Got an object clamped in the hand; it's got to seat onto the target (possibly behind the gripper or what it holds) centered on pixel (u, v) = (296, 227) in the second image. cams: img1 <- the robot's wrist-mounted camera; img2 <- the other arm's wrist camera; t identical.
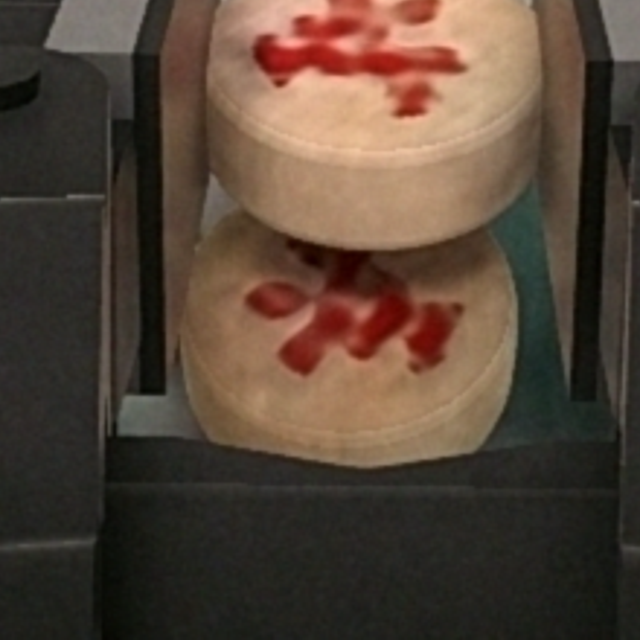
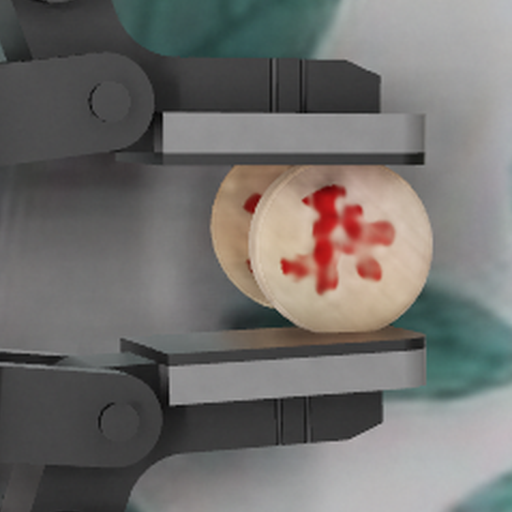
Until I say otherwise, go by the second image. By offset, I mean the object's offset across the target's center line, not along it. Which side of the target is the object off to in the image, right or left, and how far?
Right, 6 mm
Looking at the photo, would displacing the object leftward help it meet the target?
Yes
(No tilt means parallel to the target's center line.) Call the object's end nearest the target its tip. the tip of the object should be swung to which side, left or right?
right
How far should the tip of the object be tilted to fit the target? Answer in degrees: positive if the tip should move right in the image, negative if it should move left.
+9°
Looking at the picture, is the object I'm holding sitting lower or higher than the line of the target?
lower
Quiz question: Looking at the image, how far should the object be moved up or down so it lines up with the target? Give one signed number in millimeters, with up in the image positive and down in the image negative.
+2 mm
